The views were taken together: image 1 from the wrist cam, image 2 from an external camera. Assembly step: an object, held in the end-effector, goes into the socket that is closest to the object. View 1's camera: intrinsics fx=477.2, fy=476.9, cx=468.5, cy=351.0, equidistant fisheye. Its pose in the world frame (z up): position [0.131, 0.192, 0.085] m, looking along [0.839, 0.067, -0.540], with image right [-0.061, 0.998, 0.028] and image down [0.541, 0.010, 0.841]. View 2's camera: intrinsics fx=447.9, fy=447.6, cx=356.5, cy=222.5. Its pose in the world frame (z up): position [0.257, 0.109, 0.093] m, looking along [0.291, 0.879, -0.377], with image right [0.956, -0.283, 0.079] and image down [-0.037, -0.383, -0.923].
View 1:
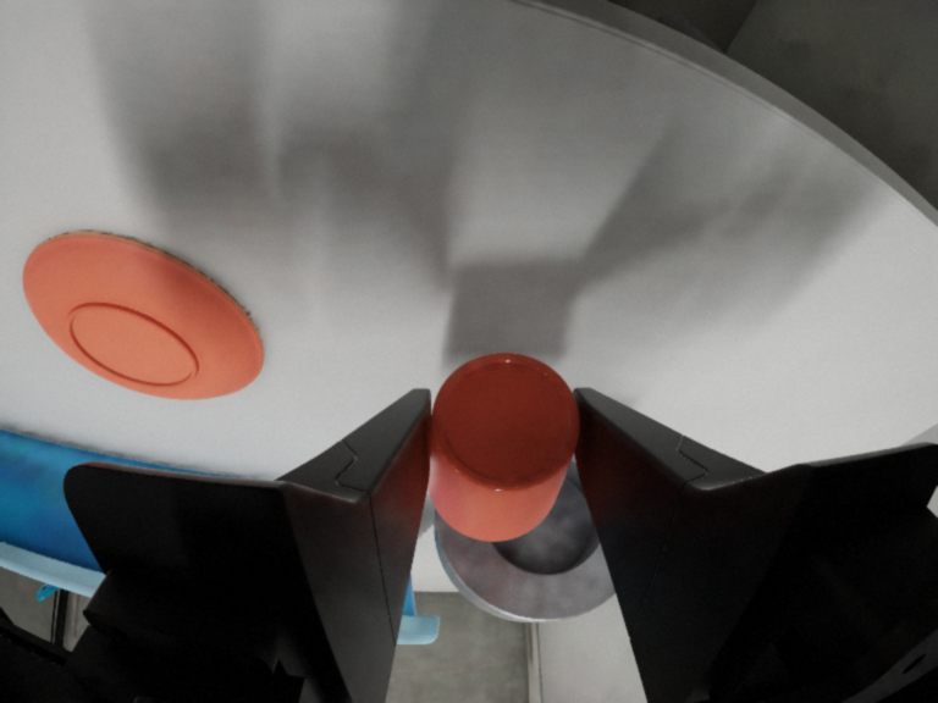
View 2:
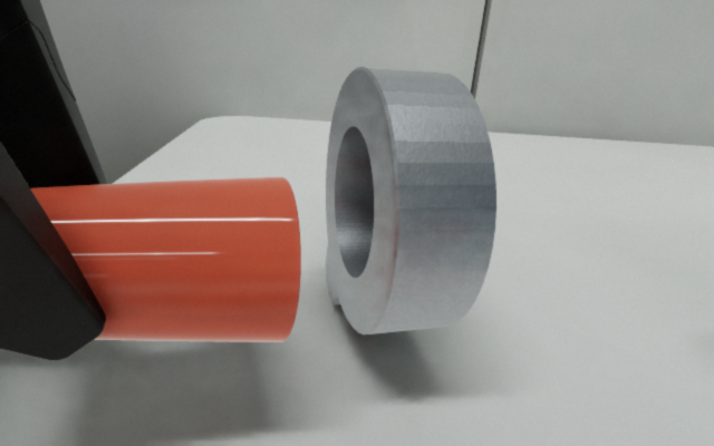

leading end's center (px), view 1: [493, 476]
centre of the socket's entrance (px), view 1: [546, 512]
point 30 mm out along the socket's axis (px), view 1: [569, 488]
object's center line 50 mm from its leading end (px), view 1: [505, 422]
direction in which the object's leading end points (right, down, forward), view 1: [0.00, 0.47, 0.88]
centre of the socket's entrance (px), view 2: [351, 202]
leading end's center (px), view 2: [280, 258]
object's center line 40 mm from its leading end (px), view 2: [99, 260]
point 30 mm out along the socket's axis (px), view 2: [249, 204]
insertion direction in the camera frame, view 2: [0.96, -0.03, 0.27]
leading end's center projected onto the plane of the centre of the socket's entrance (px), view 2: [369, 254]
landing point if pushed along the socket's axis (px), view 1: [484, 496]

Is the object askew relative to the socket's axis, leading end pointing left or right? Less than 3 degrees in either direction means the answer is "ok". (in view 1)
right

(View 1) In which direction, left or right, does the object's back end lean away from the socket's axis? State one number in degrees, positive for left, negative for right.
+5

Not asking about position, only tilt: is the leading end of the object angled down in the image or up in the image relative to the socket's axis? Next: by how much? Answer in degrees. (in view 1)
up, 5 degrees

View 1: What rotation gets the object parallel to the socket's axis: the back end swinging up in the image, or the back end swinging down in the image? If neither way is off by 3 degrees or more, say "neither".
up

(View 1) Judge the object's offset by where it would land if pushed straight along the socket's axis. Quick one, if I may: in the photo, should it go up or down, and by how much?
Down, 5.9 mm

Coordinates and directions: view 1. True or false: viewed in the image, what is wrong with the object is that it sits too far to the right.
False

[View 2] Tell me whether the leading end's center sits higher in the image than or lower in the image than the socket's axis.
lower

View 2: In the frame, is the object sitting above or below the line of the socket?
Below

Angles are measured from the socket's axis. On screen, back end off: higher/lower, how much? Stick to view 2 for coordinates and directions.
Higher, 2°

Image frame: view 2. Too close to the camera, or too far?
Too close.
